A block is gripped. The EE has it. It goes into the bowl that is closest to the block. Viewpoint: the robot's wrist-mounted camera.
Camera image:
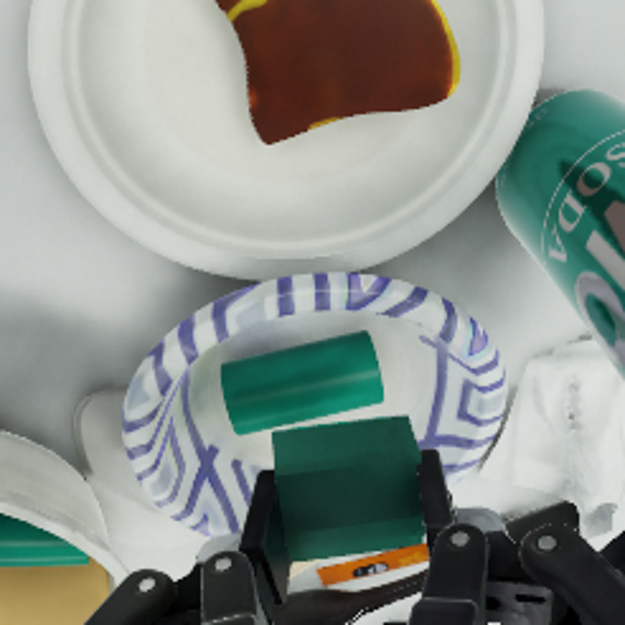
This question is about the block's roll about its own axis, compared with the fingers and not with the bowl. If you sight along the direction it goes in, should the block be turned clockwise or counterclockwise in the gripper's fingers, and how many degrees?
Counterclockwise, 8.6 degrees
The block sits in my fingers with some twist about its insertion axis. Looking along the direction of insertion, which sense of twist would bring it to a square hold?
Counterclockwise
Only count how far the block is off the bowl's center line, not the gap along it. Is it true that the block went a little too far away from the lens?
No
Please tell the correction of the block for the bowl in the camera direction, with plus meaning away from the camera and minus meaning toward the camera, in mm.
+28.5 mm
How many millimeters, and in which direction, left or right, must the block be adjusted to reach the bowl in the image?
5.4 mm, left
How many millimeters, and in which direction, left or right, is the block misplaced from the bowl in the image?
5.4 mm, right
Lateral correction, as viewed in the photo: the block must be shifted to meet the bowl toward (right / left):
Left
